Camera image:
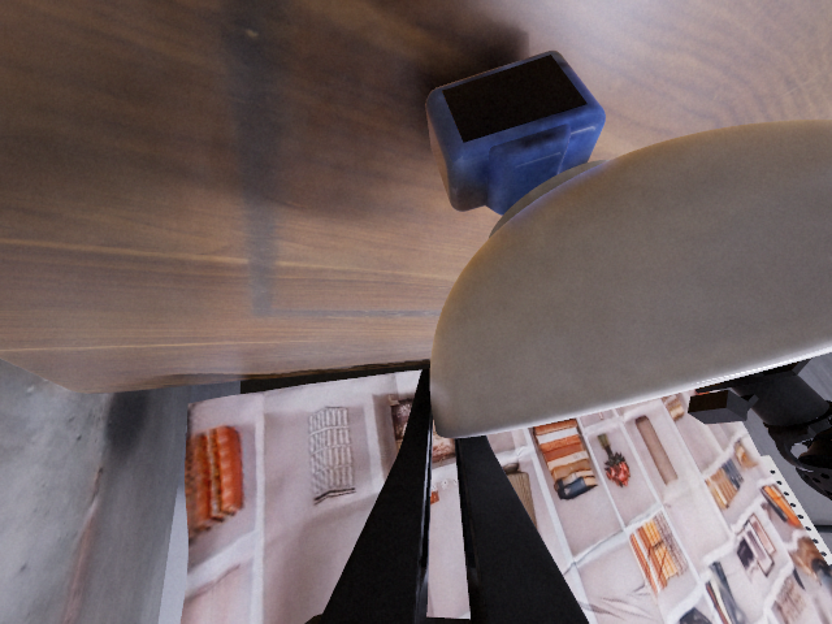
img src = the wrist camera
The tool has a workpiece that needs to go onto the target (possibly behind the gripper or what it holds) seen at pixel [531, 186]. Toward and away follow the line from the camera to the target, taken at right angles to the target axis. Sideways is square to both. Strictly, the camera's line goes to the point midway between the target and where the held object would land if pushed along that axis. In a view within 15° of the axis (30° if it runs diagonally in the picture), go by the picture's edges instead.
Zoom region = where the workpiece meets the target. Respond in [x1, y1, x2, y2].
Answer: [410, 110, 740, 440]
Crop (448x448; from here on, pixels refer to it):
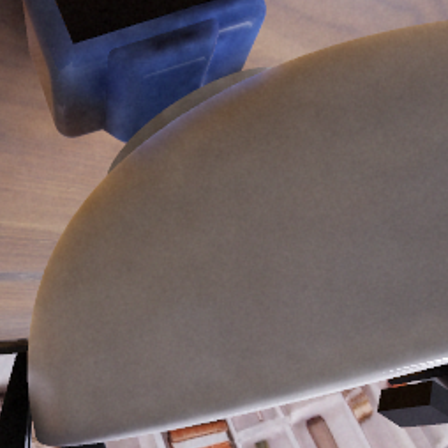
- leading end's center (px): (192, 146)
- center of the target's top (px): (166, 104)
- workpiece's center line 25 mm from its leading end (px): (233, 216)
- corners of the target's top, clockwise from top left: (137, 74), (216, 49), (189, 128), (126, 146)
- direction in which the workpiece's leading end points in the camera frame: [-0.30, -0.89, 0.33]
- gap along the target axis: 1.51 cm
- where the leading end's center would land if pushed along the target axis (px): (173, 111)
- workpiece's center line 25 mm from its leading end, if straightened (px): (228, 214)

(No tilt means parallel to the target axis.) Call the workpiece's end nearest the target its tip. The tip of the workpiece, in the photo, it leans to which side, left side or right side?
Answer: left

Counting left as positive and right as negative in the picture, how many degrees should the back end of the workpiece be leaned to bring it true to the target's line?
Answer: 1.6°

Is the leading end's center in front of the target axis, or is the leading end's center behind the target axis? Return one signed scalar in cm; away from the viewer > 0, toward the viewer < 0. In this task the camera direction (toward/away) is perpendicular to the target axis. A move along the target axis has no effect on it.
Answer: 0.50

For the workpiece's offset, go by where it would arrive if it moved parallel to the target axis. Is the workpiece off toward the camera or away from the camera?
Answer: away from the camera

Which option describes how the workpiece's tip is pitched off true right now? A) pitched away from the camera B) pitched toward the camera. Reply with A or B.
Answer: B

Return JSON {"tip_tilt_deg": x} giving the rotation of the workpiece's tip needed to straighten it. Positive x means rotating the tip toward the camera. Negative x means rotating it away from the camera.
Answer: {"tip_tilt_deg": -7.1}

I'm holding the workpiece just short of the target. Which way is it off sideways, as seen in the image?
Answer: Right.

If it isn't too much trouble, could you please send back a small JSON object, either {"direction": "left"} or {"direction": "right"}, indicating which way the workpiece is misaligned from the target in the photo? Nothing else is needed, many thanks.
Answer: {"direction": "right"}
